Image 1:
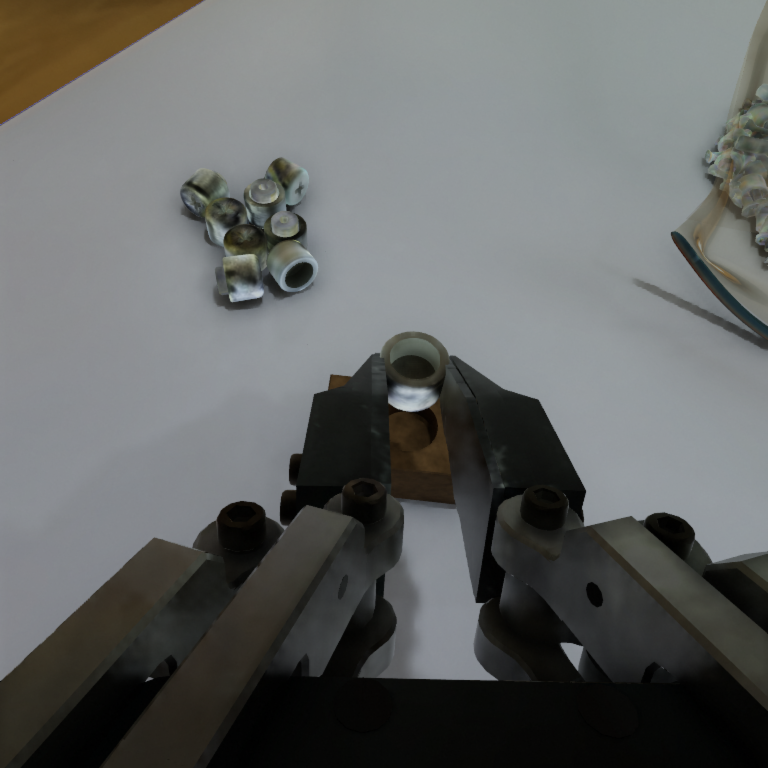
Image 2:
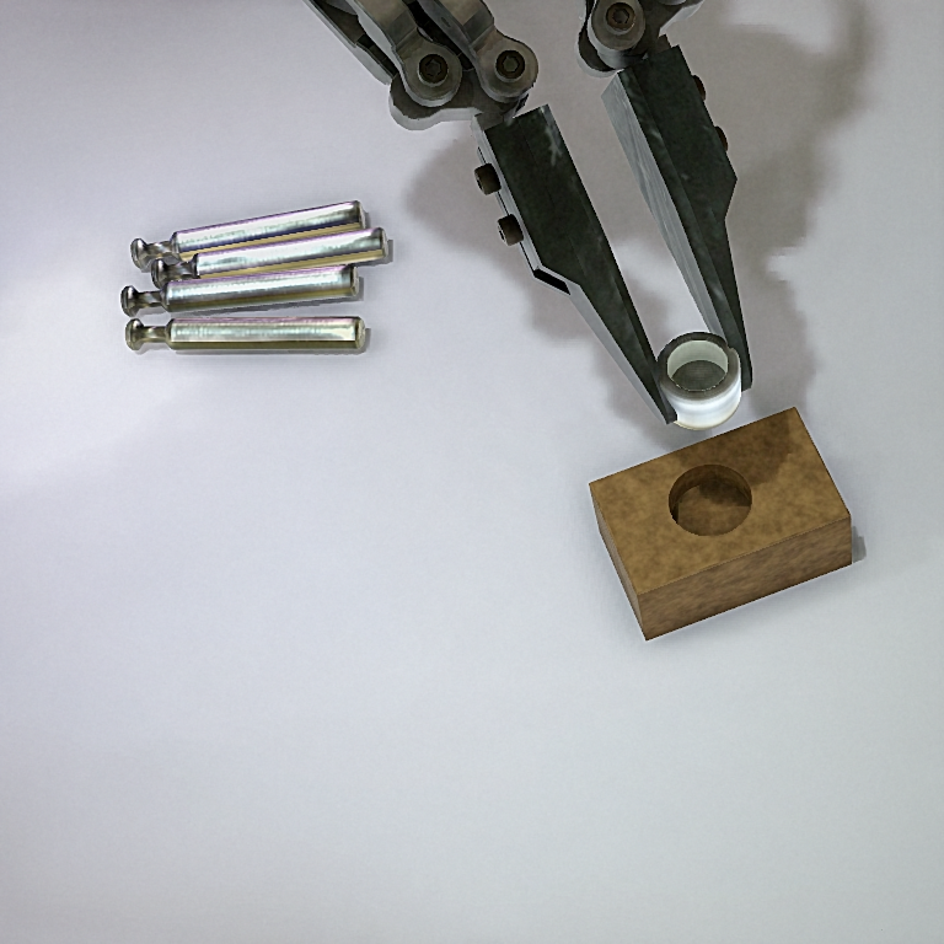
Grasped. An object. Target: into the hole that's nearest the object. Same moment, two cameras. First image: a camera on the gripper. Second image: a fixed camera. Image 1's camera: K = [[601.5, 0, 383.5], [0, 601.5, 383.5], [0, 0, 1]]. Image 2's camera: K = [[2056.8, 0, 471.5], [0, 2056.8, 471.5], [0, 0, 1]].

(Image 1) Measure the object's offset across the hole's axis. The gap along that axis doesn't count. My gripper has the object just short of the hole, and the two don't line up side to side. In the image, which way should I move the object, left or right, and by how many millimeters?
Right, 1.5 mm
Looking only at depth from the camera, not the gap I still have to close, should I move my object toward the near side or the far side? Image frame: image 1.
Toward the far side.
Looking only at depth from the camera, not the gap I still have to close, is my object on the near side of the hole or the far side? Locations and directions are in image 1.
It's on the near side.
